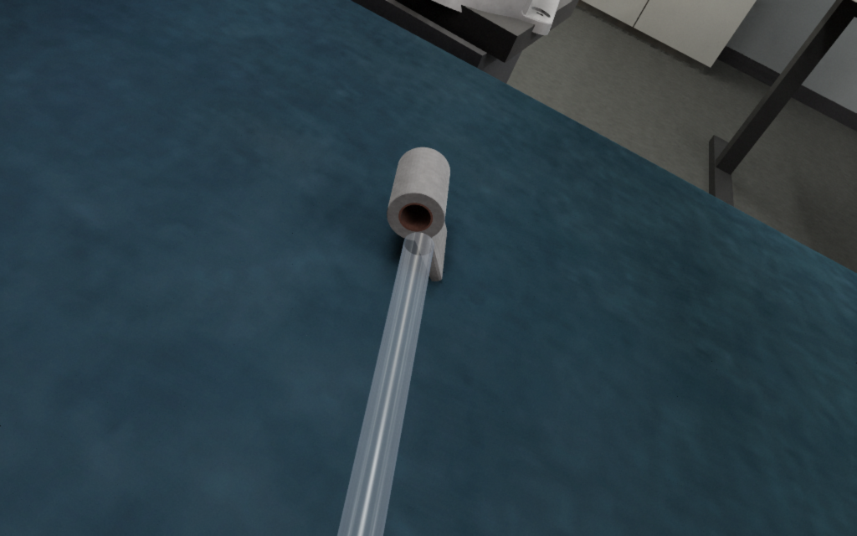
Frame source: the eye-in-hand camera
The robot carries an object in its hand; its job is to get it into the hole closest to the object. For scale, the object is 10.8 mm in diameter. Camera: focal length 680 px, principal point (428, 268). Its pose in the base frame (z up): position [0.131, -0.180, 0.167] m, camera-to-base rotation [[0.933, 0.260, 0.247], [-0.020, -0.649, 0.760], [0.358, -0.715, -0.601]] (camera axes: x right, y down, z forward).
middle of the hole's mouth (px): (415, 217)
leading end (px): (419, 244)
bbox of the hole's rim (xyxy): [400, 204, 430, 229]
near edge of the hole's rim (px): (417, 204)
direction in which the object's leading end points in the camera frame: [0.12, -0.68, 0.72]
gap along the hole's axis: 20 mm
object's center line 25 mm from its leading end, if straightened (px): (411, 289)
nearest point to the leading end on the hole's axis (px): (410, 248)
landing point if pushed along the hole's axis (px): (424, 212)
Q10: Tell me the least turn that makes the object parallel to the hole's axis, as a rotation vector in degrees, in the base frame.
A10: [-5, 1, 0]
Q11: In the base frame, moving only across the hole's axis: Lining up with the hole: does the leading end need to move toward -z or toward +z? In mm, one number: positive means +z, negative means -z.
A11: -3
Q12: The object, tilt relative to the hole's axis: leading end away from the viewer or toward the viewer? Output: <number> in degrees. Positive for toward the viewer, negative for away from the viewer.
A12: +5.3
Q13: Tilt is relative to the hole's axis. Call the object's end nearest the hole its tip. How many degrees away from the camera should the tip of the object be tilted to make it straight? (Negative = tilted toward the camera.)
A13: 5.3°
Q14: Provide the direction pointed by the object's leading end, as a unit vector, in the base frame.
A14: [0.11, 0.99, 0.10]
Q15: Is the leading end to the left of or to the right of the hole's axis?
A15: right
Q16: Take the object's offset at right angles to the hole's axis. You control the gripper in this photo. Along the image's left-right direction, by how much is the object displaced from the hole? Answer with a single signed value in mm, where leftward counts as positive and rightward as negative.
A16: -3 mm
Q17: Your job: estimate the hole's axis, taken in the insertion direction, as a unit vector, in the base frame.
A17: [0.11, 0.99, 0.00]
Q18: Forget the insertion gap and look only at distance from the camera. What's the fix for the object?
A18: Move it away from the camera.
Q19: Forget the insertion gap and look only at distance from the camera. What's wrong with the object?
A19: Too close to the camera.
